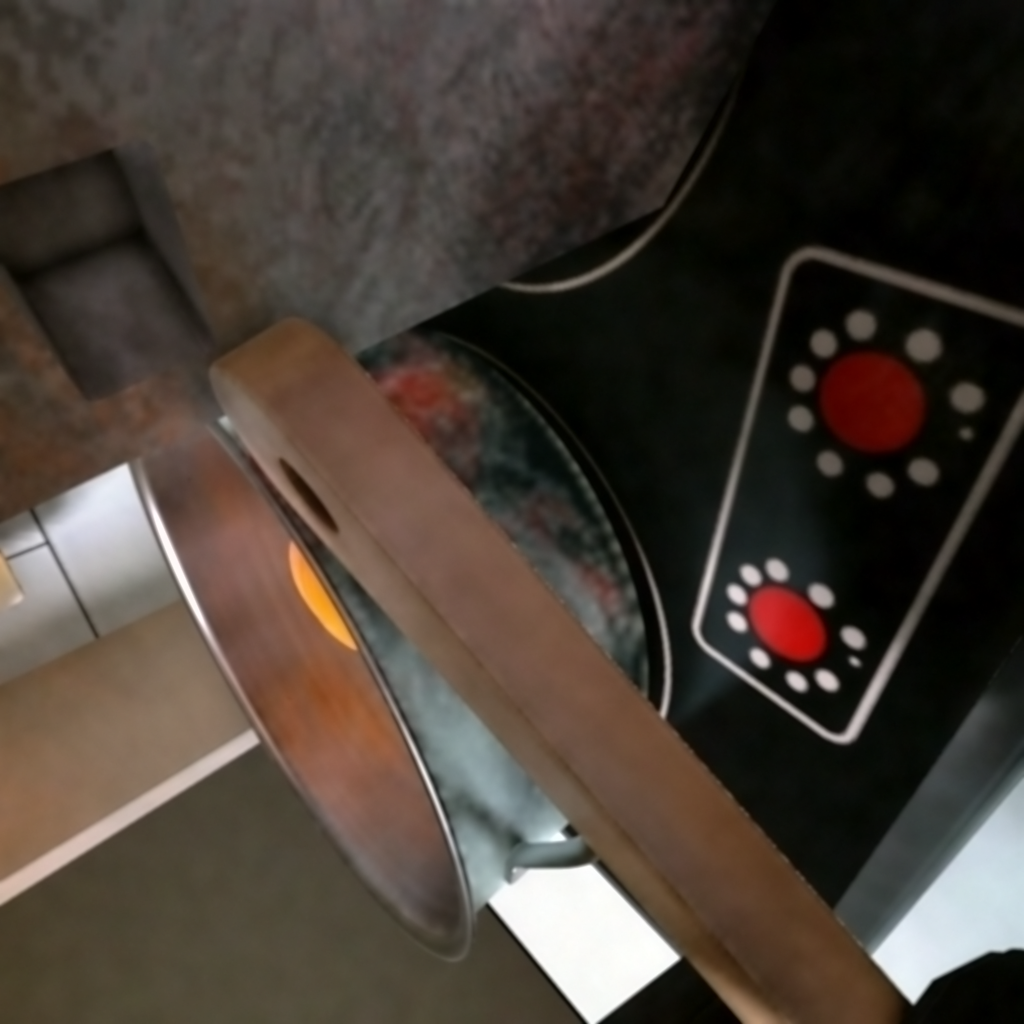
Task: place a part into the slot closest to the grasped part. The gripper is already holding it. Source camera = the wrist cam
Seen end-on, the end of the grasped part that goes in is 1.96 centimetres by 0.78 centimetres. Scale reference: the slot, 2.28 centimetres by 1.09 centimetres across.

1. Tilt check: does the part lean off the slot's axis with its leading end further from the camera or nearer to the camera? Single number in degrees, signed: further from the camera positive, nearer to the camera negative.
-3
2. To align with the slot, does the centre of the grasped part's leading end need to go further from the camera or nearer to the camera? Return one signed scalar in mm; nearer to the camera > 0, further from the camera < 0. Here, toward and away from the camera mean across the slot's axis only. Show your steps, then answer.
Leading end at (247, 357), slot at (114, 293)
Gap along the axis ≈ 1.9 mm
Pushed straight in, it lands at (235, 339)
Its miss has a component of 94.9 px further from the camera
Scale that way ≈ 7.87 px/mm
Offset = 94.9 / 7.87 = 12.1 mm
=> 12.1
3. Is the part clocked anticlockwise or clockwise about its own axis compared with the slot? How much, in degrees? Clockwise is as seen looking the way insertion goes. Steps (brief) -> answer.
Across its leading end, its midline runs from (207, 382) to (285, 333)
Matched to the slot, that would run from (207, 382) to (285, 333)
So it's rolled about 0°
=> 0°
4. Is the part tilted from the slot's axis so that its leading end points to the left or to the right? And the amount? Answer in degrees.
8° left
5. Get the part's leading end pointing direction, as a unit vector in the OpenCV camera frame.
[-0.66, -0.75, 0.08]
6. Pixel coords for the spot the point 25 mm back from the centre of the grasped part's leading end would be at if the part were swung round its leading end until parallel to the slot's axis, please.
(407, 605)
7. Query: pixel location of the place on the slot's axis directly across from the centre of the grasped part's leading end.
(128, 316)
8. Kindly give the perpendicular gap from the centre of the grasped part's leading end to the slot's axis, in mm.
13.3
